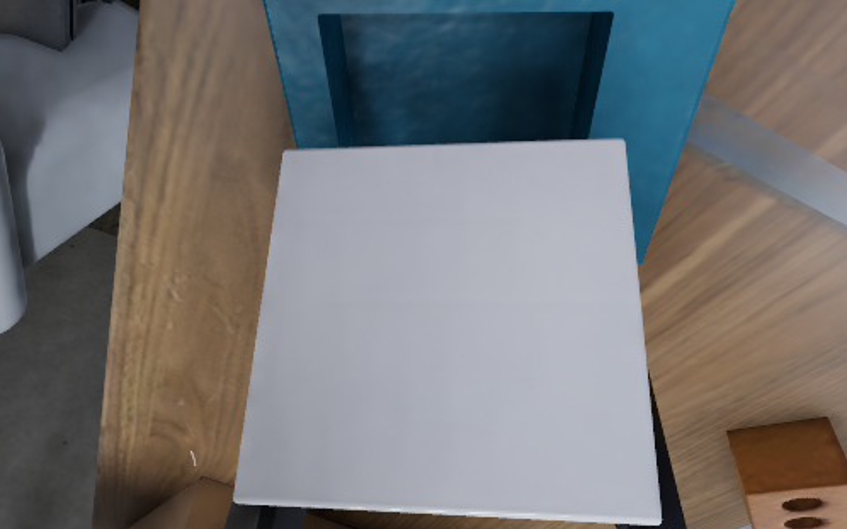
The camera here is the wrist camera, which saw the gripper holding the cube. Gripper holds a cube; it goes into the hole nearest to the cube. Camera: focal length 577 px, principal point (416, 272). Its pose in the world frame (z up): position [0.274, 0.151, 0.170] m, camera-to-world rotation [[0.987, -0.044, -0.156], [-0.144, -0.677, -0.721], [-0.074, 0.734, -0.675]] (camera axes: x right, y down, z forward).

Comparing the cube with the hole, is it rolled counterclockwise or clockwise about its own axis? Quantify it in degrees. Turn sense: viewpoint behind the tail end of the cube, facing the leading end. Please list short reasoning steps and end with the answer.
Across its leading end, its midline runs from (326, 220) to (596, 215)
Matched to the hole, that would run from (324, 216) to (594, 219)
So it's rolled about 4° counterclockwise
Final answer: Counterclockwise, 4°
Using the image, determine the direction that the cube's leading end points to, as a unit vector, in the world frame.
[0.03, 0.37, -0.93]
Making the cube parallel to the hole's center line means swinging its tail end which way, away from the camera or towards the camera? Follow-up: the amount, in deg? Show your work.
If it were straight, the cube would be seen about 42° from end-on
It's seen about 64° from end-on
Its tail end leans 64 - 42 = 22° away from the camera, so its leading end points towards the camera
Final answer: Towards, 22°
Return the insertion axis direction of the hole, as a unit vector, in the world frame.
[0.00, 0.00, -1.00]
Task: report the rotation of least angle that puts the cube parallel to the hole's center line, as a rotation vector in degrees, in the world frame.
[-22, 2, 0]
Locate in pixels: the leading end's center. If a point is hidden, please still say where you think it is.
(457, 218)
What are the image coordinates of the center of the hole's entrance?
(460, 138)
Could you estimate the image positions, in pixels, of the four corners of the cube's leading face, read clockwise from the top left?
(282, 147), (625, 135), (578, 266), (356, 267)
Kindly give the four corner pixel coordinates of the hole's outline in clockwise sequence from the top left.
(316, 14), (614, 11), (568, 232), (352, 228)
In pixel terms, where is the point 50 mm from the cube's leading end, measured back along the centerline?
(453, 431)
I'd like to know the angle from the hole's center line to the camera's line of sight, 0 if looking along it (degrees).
34°
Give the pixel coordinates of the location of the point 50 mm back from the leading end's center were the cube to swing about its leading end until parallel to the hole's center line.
(450, 400)
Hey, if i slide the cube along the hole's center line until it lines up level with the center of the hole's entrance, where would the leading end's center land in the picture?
(460, 138)
